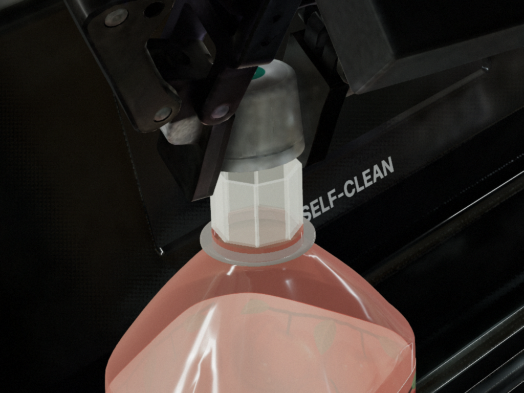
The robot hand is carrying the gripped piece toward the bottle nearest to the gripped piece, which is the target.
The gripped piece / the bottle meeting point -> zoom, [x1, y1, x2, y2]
[140, 60, 330, 250]
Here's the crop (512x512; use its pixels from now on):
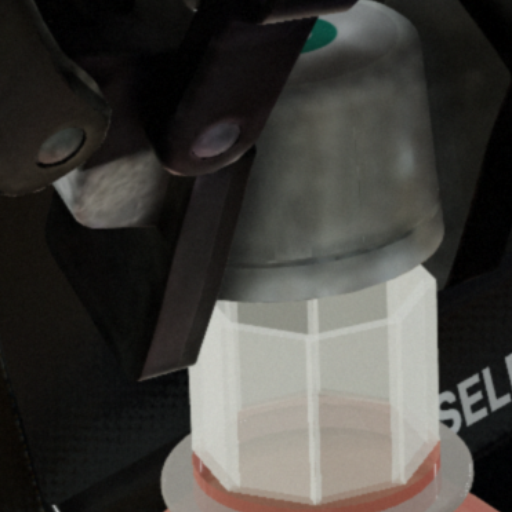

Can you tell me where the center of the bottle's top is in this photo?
(311, 281)

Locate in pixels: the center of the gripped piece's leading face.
(294, 246)

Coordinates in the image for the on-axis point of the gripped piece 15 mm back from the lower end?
(280, 114)

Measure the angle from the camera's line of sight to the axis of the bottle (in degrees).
63°

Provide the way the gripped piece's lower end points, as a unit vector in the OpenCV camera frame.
[0.09, 0.91, 0.41]

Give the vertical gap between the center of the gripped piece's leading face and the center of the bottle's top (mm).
3.6 mm

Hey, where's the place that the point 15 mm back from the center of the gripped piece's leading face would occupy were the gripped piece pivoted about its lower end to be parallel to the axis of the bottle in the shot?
(287, 117)

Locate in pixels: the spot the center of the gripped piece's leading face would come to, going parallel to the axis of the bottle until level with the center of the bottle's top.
(295, 277)

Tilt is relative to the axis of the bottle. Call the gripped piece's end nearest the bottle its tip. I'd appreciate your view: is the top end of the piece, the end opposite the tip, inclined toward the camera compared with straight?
No

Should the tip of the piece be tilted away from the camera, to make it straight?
Yes

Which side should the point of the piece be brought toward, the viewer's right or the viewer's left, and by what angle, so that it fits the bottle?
The viewer's left, 3°

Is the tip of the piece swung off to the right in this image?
Yes.

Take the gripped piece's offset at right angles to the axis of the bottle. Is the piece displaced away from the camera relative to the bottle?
Yes

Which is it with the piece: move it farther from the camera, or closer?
Move it closer to the camera, 1.3 mm.
